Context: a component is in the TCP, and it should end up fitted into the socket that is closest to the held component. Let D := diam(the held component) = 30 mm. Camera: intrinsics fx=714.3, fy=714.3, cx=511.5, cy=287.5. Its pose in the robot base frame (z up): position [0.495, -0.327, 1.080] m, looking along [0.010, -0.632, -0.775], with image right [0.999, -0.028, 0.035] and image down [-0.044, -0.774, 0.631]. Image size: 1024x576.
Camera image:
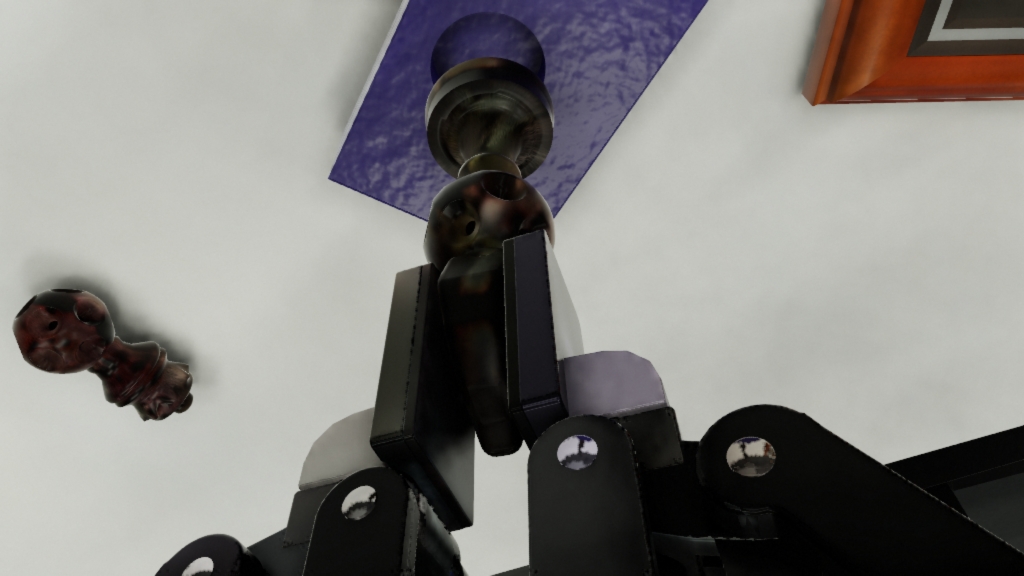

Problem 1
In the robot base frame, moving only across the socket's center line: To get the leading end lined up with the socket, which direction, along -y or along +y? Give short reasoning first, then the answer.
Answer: Move right ≈ -0.1 mm, along [1.00, -0.02, 0.00]
Move farther from the camera ≈ 2.0 mm, along [-0.02, -1.00, 0.00]
y: -0.1 × -0.02 + 2.0 × -1.0 = -2.0 mm
Answer: -y
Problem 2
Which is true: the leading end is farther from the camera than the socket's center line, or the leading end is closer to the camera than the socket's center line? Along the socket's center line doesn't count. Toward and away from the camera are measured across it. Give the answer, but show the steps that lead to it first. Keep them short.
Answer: Leading end at (489,114), socket at (488,70)
Gap along the axis ≈ 31.2 mm
Pushed straight in, it lands at (488,63)
Its miss has a component of 7.0 px closer to the camera
Scale that way ≈ 3.59 px/mm
Offset = 7.0 / 3.59 = 1.9 mm
Answer: closer
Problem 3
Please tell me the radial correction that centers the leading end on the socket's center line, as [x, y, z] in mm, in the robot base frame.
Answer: [-0.2, -2.0, 0.0]
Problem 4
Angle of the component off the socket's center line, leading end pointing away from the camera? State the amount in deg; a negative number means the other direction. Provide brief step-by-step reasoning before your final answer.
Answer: If it were straight, the component would be seen about 26° from end-on
It's seen about 31° from end-on
Its rear end leans 31 - 26 = 5° farther from the camera, so its leading end points closer to the camera
Answer: -5
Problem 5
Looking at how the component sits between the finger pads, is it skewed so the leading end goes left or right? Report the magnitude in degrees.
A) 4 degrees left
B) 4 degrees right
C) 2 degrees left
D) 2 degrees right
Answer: D
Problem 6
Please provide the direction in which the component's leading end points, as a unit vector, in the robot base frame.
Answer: [0.01, 0.09, -1.00]
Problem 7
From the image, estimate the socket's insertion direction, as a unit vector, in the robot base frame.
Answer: [0.00, 0.00, -1.00]
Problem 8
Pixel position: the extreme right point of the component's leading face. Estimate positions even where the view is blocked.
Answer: (553,113)
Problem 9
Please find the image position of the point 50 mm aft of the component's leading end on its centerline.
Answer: (490,256)
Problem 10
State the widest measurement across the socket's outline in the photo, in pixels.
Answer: 115 px
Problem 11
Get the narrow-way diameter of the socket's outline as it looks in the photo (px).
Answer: 111 px
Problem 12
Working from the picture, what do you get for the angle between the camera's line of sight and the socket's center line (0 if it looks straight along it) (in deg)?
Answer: 22 degrees
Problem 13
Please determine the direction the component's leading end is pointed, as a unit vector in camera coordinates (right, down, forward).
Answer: [-0.03, -0.70, 0.71]
